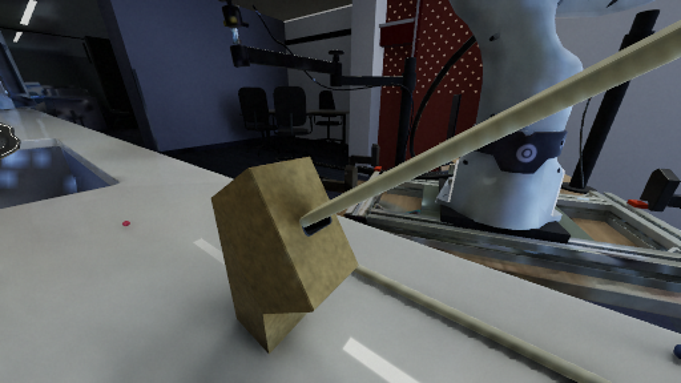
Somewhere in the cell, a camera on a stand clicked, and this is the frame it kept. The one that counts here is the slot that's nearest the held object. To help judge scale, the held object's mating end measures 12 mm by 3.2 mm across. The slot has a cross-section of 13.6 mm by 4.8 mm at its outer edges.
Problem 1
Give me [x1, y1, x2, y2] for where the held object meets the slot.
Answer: [200, 140, 420, 360]
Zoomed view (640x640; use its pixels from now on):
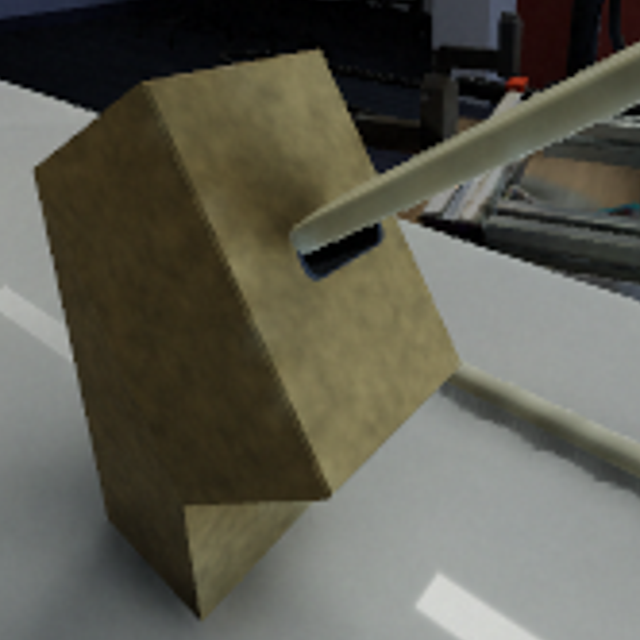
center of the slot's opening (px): [343, 240]
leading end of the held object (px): [317, 226]
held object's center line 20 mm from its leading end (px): [435, 170]
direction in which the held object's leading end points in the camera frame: [-0.65, 0.34, 0.68]
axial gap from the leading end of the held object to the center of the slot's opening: 2 mm
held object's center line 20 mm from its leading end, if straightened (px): [451, 170]
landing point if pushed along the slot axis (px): [305, 231]
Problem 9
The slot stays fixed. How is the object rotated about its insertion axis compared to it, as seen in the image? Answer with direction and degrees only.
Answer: counterclockwise 6 degrees
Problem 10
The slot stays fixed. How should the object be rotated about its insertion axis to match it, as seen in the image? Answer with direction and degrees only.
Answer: clockwise 6 degrees
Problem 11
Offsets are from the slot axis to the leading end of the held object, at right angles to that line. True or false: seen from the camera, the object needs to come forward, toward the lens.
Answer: False
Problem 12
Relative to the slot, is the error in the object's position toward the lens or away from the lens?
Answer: Toward the lens
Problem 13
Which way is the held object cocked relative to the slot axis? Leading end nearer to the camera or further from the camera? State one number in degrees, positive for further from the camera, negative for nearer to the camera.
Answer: 7
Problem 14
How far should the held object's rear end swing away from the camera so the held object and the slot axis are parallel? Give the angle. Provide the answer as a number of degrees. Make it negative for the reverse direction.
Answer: 7
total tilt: 7°
